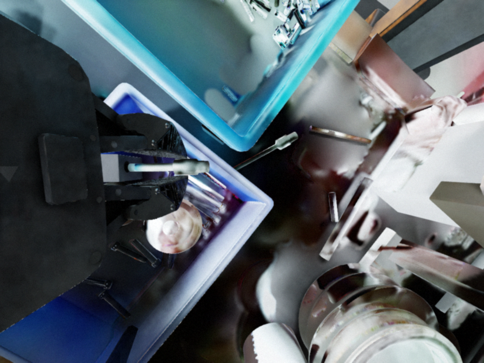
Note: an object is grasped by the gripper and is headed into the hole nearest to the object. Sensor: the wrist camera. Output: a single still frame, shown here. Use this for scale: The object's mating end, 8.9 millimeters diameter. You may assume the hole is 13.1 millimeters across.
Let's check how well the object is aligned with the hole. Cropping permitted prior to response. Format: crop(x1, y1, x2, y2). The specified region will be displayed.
crop(100, 120, 200, 220)
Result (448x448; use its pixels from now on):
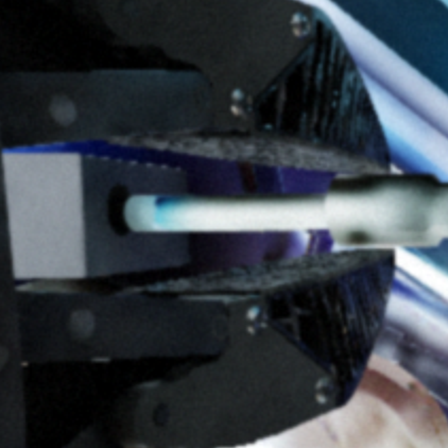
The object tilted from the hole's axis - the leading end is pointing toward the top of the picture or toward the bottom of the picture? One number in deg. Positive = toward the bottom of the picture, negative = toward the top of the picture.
+0.8
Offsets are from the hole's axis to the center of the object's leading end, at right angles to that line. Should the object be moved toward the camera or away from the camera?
away from the camera
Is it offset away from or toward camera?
Toward
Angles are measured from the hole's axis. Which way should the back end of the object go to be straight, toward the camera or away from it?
Away from the camera, by 10.5°.
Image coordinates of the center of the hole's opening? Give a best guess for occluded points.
(120, 209)
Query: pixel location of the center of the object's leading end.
(136, 213)
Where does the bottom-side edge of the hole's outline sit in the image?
(122, 236)
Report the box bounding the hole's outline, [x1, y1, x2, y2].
[106, 183, 133, 236]
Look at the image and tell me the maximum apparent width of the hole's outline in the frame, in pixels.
53
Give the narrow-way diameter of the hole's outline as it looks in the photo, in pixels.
27
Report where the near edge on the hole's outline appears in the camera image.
(106, 209)
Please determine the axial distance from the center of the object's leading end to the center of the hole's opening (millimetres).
4.8
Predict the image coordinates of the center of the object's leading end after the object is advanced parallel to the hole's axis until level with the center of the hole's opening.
(115, 213)
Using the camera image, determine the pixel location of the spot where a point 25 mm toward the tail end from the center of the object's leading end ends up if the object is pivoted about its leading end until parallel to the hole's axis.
(242, 213)
